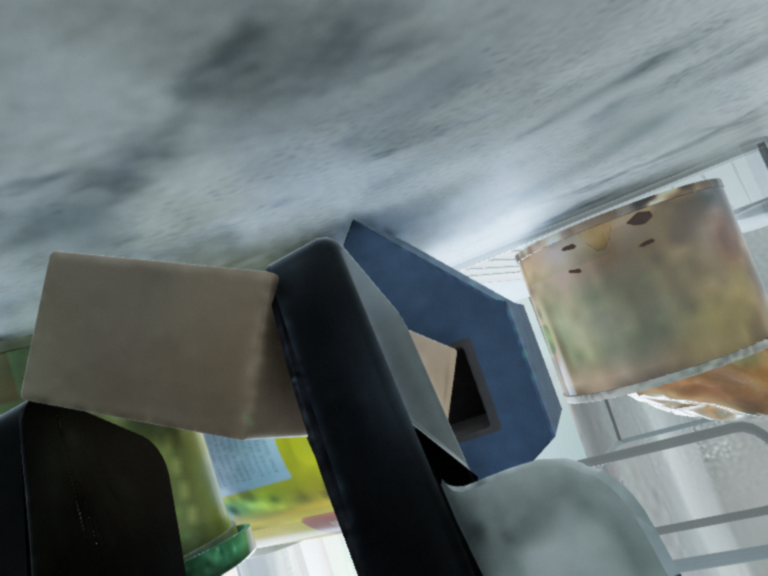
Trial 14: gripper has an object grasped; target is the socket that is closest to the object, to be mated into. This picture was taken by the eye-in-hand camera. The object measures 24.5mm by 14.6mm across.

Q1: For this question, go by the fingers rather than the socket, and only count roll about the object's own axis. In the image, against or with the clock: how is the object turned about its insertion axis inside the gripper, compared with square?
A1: with the clock
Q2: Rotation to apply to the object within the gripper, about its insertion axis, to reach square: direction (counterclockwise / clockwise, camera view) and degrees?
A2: counterclockwise, 35°
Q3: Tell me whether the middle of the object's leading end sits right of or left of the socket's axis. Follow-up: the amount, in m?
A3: left, 0.0003 m
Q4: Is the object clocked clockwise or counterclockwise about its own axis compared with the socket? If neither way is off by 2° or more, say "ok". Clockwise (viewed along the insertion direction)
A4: clockwise
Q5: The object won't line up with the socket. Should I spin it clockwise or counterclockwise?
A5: Spin it 26° counterclockwise.
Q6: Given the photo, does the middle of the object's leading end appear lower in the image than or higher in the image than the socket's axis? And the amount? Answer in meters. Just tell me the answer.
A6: higher, 0.0074 m
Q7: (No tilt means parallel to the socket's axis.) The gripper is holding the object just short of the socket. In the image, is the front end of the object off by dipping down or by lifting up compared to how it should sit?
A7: down
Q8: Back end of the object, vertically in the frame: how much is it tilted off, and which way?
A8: 8°, up
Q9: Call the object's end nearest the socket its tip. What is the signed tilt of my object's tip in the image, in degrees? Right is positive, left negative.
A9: 3°
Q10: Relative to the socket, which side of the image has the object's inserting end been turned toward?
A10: Right
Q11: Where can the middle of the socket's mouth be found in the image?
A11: [416, 406]
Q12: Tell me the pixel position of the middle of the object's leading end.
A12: [389, 380]
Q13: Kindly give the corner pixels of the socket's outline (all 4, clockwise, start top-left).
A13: [345, 386], [462, 345], [491, 426], [371, 464]
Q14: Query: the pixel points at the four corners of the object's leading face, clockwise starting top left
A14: [335, 334], [458, 349], [447, 429], [324, 409]
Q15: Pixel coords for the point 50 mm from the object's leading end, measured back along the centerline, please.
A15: [267, 359]
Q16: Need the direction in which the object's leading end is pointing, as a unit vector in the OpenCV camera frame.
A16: [0.31, 0.17, 0.94]
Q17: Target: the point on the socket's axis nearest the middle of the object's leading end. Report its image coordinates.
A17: [391, 419]
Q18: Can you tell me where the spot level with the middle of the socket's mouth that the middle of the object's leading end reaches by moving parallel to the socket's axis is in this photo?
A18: [415, 371]
